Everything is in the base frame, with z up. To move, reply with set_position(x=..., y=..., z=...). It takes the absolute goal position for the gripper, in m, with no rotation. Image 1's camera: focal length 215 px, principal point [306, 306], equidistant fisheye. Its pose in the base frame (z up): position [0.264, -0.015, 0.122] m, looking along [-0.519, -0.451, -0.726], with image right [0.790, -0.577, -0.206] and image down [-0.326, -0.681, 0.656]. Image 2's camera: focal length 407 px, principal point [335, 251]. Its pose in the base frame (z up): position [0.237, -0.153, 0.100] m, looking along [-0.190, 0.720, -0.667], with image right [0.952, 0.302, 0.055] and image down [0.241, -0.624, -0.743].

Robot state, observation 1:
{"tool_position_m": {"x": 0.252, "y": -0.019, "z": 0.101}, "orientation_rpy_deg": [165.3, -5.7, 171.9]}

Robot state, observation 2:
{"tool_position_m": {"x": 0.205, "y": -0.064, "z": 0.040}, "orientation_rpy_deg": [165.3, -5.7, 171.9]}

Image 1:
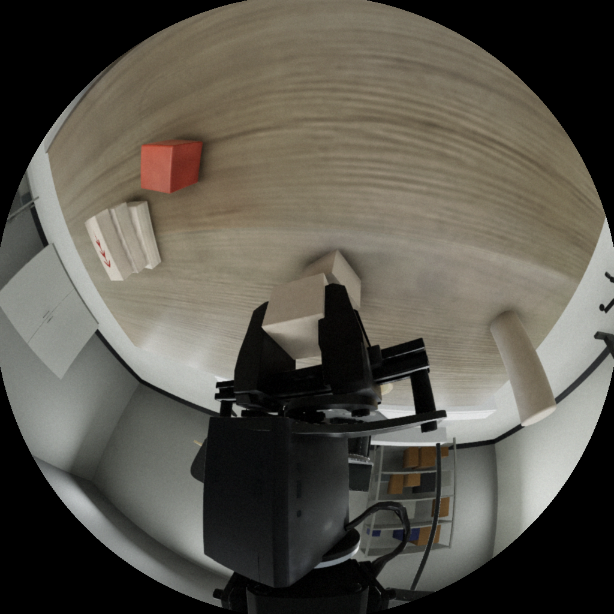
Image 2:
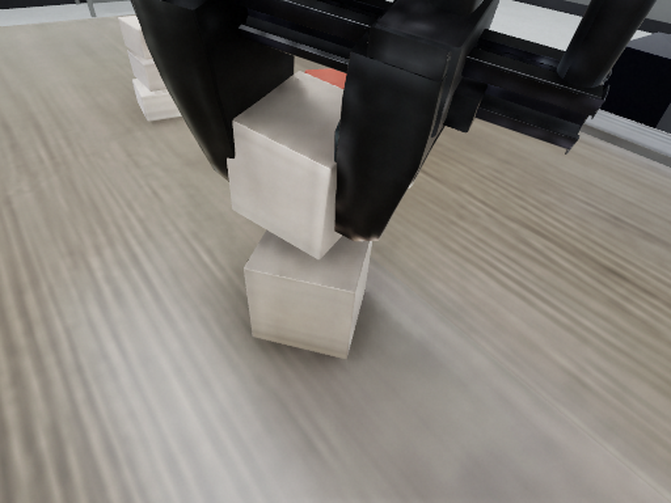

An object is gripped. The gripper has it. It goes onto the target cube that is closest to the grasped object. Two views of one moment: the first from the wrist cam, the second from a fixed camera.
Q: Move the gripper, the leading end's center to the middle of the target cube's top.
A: set_position(x=0.211, y=-0.073, z=0.035)
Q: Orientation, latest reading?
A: [165.3, -5.7, 171.9]
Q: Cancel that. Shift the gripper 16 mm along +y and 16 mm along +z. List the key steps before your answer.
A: Now at {"x": 0.205, "y": -0.064, "z": 0.040}
Move by {"x": 0.000, "y": 0.016, "z": 0.016}
x: 0.205 + 0.000 = 0.205
y: -0.064 + 0.016 = -0.048
z: 0.040 + 0.016 = 0.056
=> set_position(x=0.205, y=-0.048, z=0.056)
